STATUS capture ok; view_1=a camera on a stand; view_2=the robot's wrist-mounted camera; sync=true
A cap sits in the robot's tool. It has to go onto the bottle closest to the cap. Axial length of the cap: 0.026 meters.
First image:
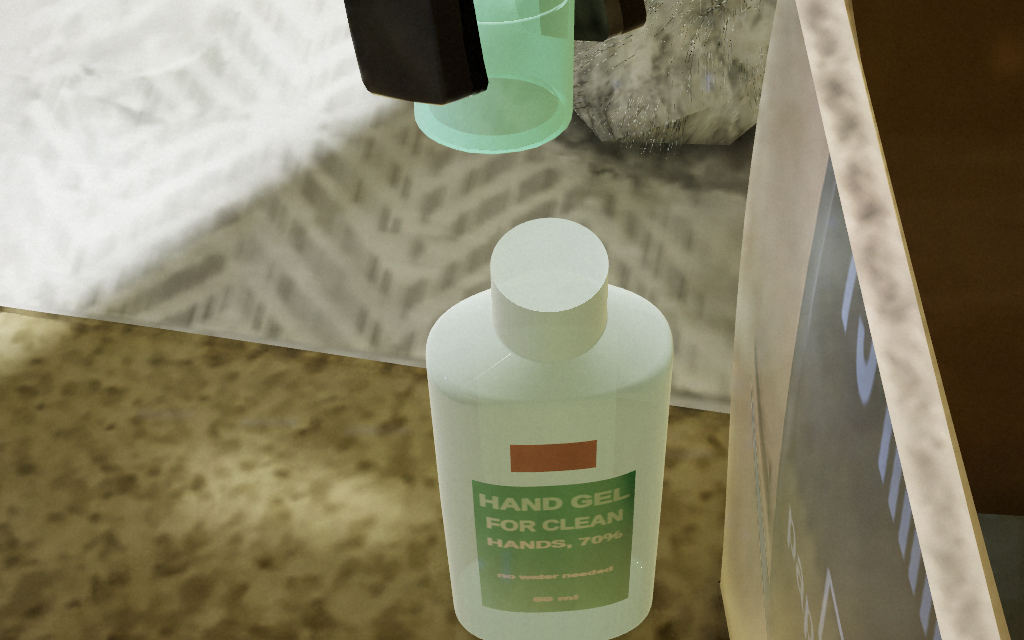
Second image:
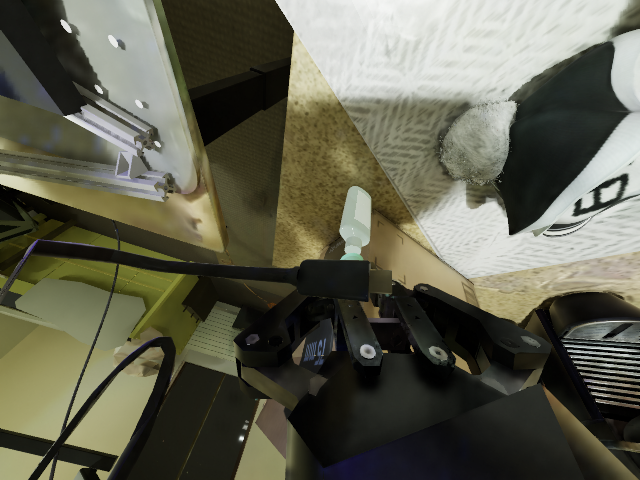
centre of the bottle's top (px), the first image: [549, 264]
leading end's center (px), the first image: [493, 114]
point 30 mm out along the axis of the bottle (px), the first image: [546, 132]
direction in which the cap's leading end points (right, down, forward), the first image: [0.00, 0.81, 0.59]
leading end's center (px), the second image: [351, 261]
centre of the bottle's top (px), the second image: [352, 250]
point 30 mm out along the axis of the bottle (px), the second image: [349, 274]
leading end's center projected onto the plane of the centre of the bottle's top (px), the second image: [353, 243]
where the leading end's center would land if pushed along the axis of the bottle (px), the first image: [498, 215]

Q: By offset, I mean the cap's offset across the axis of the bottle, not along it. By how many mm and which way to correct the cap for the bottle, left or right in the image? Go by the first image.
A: 7.4 mm right

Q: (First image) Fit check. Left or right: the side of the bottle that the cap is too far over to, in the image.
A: Left

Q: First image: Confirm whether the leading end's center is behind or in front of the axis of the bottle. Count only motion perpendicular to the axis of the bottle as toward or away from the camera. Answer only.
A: behind

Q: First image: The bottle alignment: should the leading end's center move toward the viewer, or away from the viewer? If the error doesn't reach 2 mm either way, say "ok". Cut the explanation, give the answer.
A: toward

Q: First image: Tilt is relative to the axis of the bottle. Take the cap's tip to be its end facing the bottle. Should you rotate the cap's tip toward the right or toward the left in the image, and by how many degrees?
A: Toward the right, 2°

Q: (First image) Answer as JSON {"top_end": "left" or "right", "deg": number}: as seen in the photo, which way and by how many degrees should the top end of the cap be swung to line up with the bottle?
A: {"top_end": "left", "deg": 2}

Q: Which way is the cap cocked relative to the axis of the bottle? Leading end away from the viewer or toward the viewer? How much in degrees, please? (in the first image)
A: 19° toward

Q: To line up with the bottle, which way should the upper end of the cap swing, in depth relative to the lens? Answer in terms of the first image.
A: Toward the lens

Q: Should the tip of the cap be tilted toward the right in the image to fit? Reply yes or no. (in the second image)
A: yes
